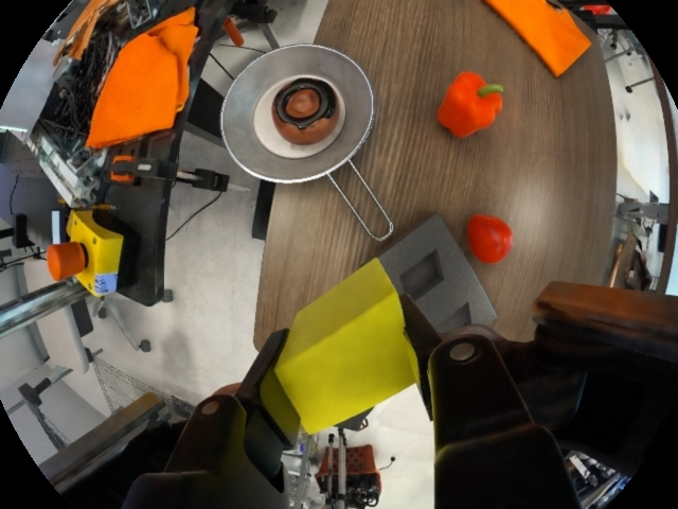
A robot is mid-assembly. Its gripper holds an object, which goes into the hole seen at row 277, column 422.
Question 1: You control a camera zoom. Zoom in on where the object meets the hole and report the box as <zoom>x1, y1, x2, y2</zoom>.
<zoom>180, 130, 490, 440</zoom>
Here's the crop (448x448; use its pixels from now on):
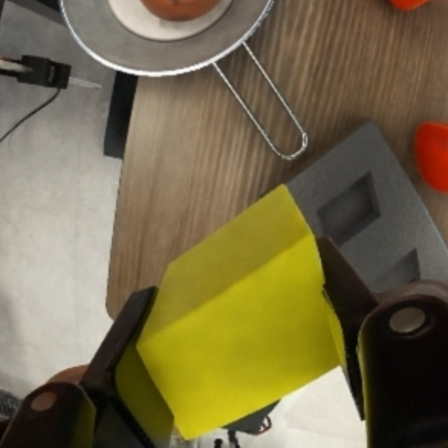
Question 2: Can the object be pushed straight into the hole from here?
Not yet. Move the object 67.1 mm right and 13.7 mm down in the image. Then push it straight in.
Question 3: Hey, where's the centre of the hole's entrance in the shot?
(349, 213)
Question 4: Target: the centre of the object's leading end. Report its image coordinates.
(239, 270)
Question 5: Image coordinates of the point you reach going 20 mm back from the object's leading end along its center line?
(239, 306)
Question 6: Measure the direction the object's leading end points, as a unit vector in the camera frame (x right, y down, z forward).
[0.03, -0.19, 0.98]
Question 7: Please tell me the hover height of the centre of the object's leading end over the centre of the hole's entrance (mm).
115.1 mm
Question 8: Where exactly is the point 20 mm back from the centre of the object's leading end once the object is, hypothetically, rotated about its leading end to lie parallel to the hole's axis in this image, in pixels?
(239, 304)
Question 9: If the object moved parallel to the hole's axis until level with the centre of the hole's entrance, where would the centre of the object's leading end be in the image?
(239, 190)
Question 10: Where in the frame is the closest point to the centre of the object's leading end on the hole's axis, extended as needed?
(444, 300)
